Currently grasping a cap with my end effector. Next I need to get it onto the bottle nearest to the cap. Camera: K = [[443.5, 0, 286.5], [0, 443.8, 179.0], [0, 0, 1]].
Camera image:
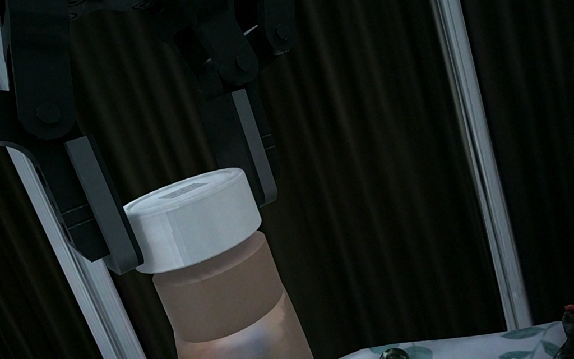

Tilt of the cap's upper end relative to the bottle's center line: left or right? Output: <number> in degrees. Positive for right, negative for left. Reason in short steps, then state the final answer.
Bottom at (200, 241)
10 mm back along its center line: (189, 212)
If it were straight, that would be at (188, 212)
The difference has a component of 0.4 px right
At about 3.28 px/mm, that's 0.4 / 3.28 = 0.1 mm
Its upper end leans asin(0.1 / 10) = 1° that way, so its bottom points left
Answer: 1
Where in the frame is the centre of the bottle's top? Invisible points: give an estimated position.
(209, 255)
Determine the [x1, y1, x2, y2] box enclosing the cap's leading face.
[136, 215, 261, 274]
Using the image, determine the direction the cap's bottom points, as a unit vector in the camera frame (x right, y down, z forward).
[0.30, 0.93, 0.20]
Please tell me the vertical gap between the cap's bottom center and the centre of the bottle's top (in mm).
4.6
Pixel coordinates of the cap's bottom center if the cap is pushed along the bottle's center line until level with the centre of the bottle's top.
(205, 254)
